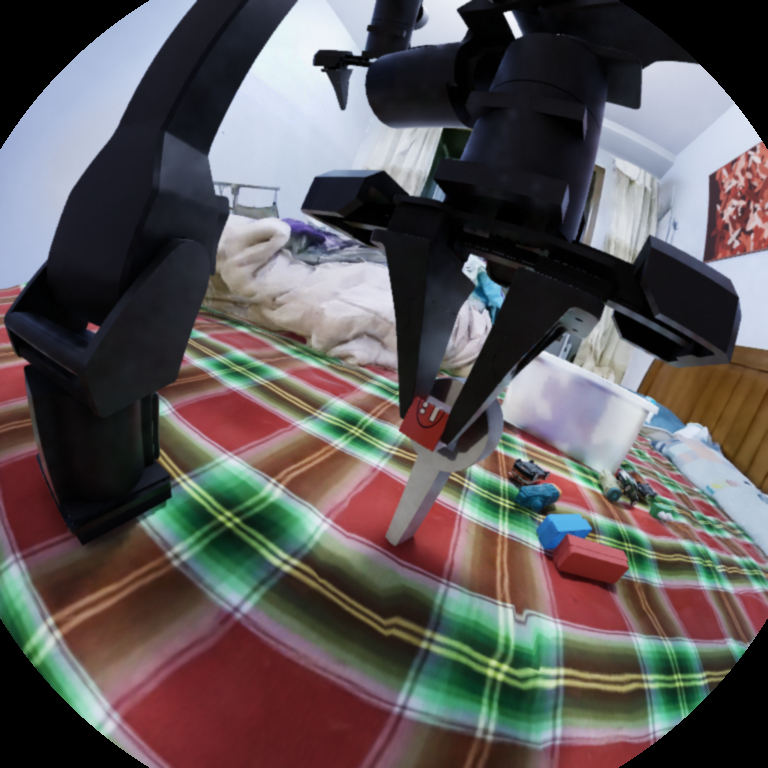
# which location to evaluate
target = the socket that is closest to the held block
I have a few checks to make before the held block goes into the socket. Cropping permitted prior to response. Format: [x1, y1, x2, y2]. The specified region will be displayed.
[390, 350, 500, 460]
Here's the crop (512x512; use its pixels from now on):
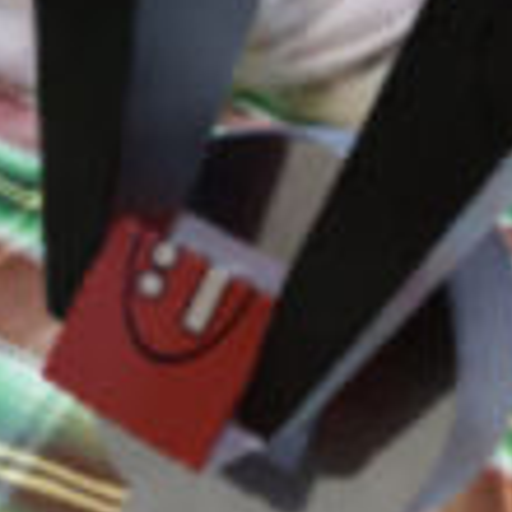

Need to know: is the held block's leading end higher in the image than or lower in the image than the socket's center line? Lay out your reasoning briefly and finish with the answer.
Leading end at (224, 329), socket at (254, 353)
Gap along the axis ≈ 4.8 mm
Pushed straight in, it lands at (249, 324)
Its miss has a component of 29.4 px toward the top of the picture
Scale that way ≈ 9.93 px/mm
Offset = 29.4 / 9.93 = 3.0 mm
So: Higher

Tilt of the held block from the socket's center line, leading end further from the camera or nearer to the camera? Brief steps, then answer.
Leading end at (224, 329)
10 mm back along its center line: (187, 337)
If it were straight, that would be at (167, 341)
The difference has a component of 19.0 px nearer to the camera
At about 8.99 px/mm, that's 19.0 / 8.99 = 2.1 mm
Its rear end leans asin(2.1 / 10) = 12° that way, so its leading end points further from the camera
So: Further

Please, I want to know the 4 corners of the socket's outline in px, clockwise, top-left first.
(216, 233), (362, 320), (291, 474), (155, 382)

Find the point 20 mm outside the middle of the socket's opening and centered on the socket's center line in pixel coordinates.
(140, 381)

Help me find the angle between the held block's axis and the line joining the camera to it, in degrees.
20 degrees

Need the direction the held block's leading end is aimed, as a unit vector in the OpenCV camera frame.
[0.50, 0.04, 0.87]

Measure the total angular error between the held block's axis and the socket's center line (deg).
12 degrees
